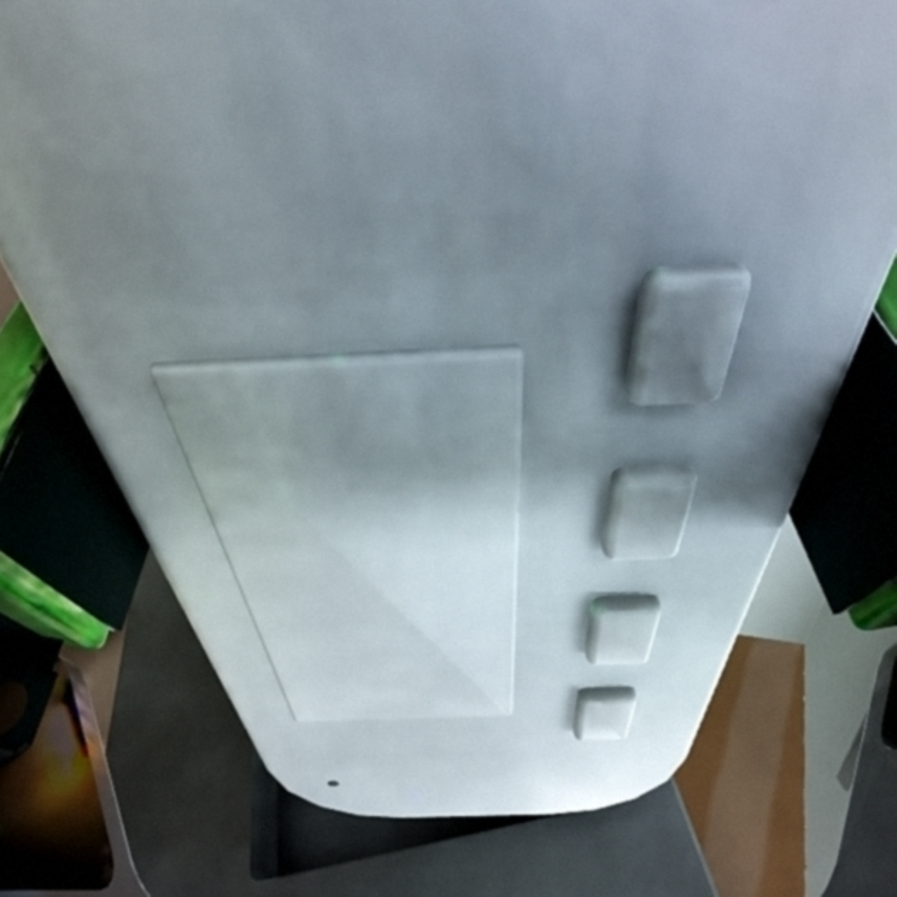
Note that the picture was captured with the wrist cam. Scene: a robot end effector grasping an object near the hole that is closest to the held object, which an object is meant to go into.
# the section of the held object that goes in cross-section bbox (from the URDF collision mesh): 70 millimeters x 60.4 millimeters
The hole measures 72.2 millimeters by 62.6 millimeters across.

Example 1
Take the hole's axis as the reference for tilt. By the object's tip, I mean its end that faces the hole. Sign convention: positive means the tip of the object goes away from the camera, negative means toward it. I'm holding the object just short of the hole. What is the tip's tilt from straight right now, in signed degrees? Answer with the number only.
-13

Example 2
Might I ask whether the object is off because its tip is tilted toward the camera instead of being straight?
Yes

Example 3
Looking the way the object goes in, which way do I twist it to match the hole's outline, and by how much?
Counterclockwise, 10°

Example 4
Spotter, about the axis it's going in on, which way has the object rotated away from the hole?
Clockwise

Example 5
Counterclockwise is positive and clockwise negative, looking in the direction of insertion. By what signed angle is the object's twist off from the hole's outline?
-10°

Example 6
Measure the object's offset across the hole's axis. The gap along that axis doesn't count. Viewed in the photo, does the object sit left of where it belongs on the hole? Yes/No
No
